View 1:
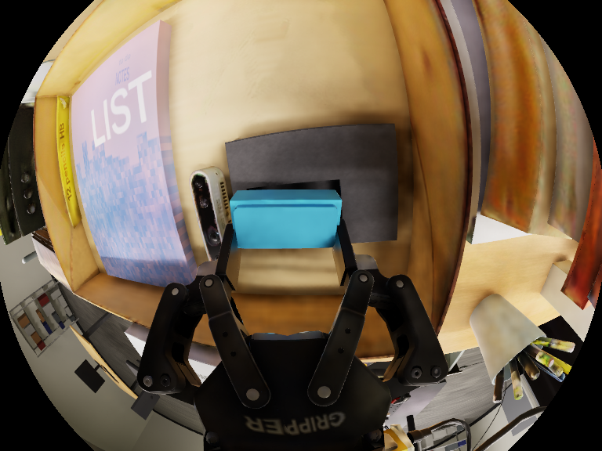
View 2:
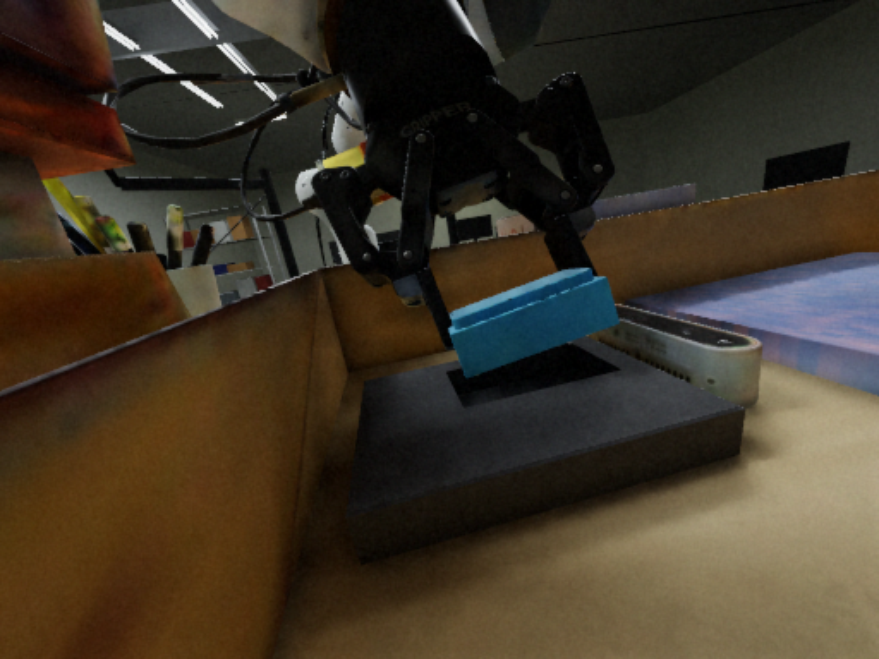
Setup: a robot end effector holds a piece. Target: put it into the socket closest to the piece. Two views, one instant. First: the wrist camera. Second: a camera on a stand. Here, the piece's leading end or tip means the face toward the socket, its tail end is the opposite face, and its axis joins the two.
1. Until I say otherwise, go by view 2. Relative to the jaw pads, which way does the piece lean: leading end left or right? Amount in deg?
0°
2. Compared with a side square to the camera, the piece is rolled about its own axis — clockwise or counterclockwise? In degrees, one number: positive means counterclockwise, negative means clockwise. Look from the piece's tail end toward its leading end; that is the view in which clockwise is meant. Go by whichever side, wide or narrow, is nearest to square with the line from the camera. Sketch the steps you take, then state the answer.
Across its leading end, its midline runs from (463, 367) to (599, 318)
Square to the camera, that would run from (463, 362) to (606, 320)
So it's rolled about 12° counterclockwise
=> 12
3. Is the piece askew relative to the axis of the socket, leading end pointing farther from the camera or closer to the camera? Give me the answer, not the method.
closer
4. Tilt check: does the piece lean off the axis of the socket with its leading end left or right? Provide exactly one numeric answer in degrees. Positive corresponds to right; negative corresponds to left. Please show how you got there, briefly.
Leading end at (530, 343)
20 mm back along its center line: (516, 300)
If it were straight, that would be at (526, 299)
The difference has a component of 10.4 px left
At about 2.41 px/mm, that's 10.4 / 2.41 = 4.3 mm
Its tail end leans asin(4.3 / 20) = 12° that way, so its leading end points right
=> 12
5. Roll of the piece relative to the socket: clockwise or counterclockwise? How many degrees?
8° clockwise
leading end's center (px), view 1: (286, 212)
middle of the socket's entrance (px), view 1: (294, 208)
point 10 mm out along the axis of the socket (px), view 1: (291, 212)
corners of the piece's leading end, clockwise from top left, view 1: (236, 190), (335, 189), (331, 232), (241, 233)
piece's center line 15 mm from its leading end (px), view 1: (285, 222)
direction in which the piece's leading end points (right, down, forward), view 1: [-0.05, -0.45, 0.89]
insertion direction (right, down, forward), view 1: [0.14, -0.33, 0.93]
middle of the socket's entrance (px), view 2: (525, 370)
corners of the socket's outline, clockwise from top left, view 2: (445, 371), (571, 343), (622, 369), (463, 408)
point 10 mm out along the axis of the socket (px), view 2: (523, 350)
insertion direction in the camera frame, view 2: [0.16, 0.94, 0.29]
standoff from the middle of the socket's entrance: 13.5 mm
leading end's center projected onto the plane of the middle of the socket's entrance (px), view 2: (532, 370)
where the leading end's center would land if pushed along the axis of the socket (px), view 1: (290, 207)
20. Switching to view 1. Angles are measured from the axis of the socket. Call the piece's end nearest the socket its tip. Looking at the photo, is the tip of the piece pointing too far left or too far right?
It's pointing too far left.
